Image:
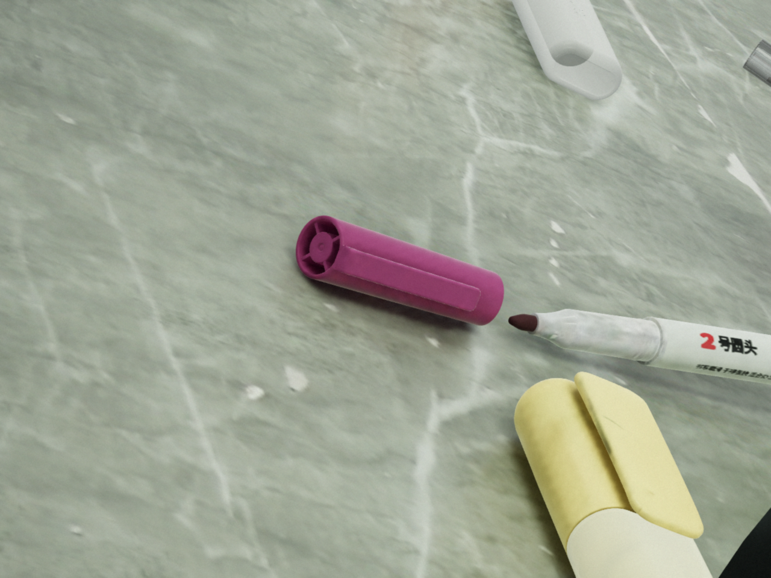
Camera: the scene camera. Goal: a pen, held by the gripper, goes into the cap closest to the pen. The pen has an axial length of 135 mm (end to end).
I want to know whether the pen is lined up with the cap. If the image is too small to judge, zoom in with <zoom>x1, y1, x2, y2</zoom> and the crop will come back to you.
<zoom>430, 200, 630, 400</zoom>
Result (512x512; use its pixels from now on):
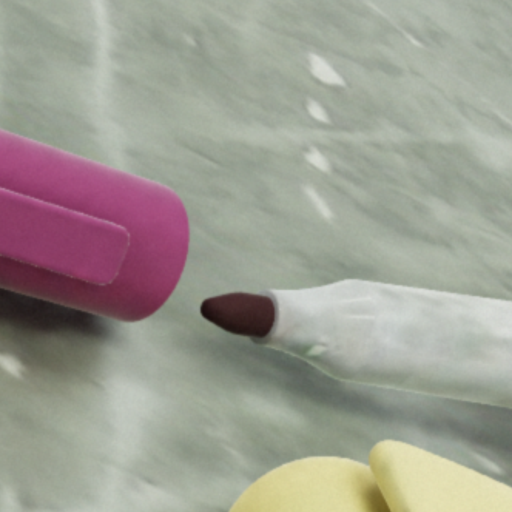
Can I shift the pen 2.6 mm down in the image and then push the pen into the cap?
No. That move goes the wrong way. Tilt the pen's back end 6.6° down in the image and 2.1° away from the camera, pivoting on its leading end. Shift the pen 2.6 mm up in the image. Then push it straight in.
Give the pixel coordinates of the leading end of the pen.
(203, 307)
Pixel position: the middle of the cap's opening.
(142, 253)
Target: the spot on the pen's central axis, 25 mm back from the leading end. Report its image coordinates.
(457, 346)
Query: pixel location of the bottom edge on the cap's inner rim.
(124, 312)
